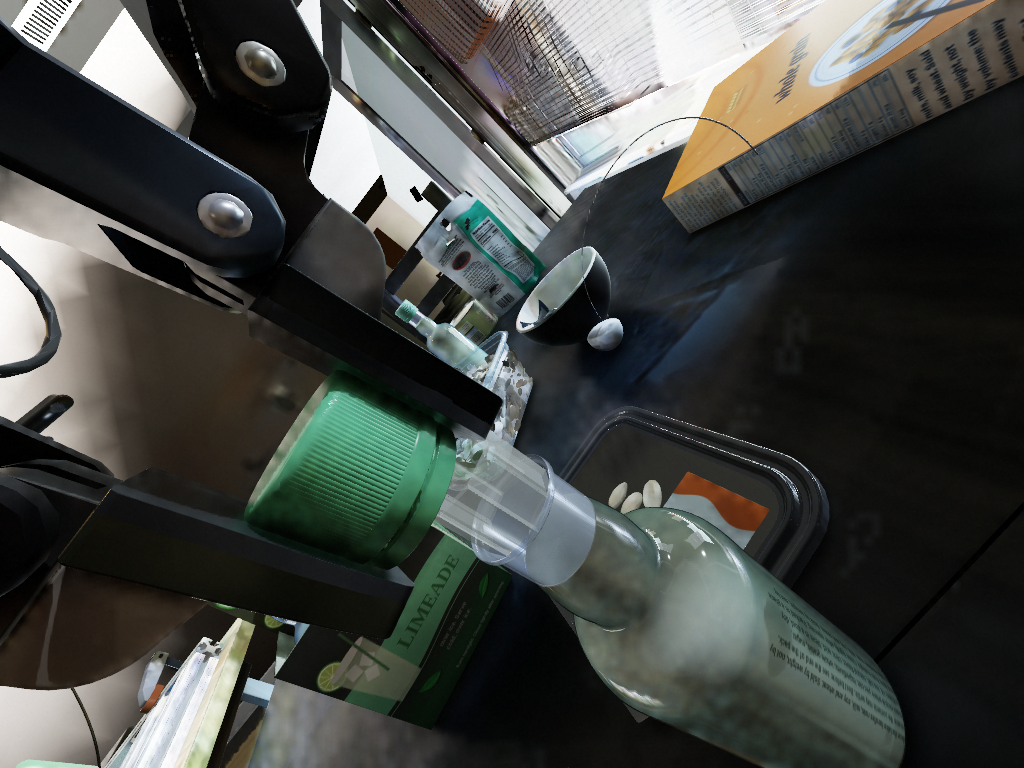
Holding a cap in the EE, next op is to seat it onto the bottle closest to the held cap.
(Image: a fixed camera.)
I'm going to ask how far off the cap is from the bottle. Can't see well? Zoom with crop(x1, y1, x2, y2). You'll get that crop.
crop(240, 330, 660, 750)
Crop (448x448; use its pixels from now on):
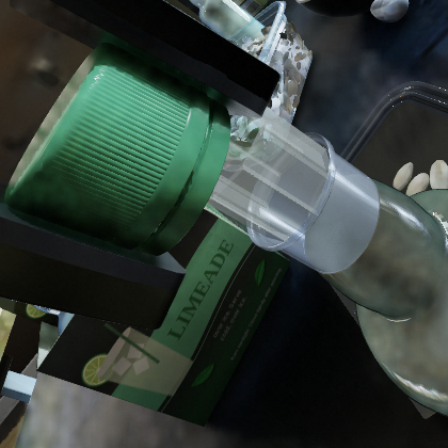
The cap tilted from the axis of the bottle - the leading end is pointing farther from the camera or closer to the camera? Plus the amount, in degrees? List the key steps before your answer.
If it were straight, the cap would be seen about 72° from end-on
It's seen about 68° from end-on
Its tail end leans 72 - 68 = 4° closer to the camera, so its leading end points farther from the camera
Answer: farther, 4°
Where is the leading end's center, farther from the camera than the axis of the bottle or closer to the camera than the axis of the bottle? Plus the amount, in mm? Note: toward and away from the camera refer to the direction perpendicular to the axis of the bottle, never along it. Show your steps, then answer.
Leading end at [184, 173], bottle at [229, 149]
Gap along the axis ≈ 7.3 mm
Pushed straight on, it lands at [220, 194]
Its miss has a component of 16.5 px closer to the camera
Scale that way ≈ 2.18 px/mm
Offset = 16.5 / 2.18 = 7.6 mm
Answer: closer, 7.6 mm
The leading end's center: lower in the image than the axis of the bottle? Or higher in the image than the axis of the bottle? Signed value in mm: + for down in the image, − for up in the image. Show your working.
Leading end at [184, 173], bottle at [229, 149]
Gap along the axis ≈ 7.3 mm
Pushed straight on, it lands at [220, 194]
Its miss has a component of 43.2 px down in the image
Scale that way ≈ 5.94 px/mm
Offset = 43.2 / 5.94 = 7.3 mm
Answer: 7.3
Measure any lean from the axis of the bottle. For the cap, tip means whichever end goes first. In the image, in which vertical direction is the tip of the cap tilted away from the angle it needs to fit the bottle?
Up
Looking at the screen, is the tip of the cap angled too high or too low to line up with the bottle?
Too high
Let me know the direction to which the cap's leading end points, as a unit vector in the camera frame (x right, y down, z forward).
[0.75, 0.50, 0.44]
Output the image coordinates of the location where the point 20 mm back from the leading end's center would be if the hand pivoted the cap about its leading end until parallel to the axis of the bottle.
[69, 106]
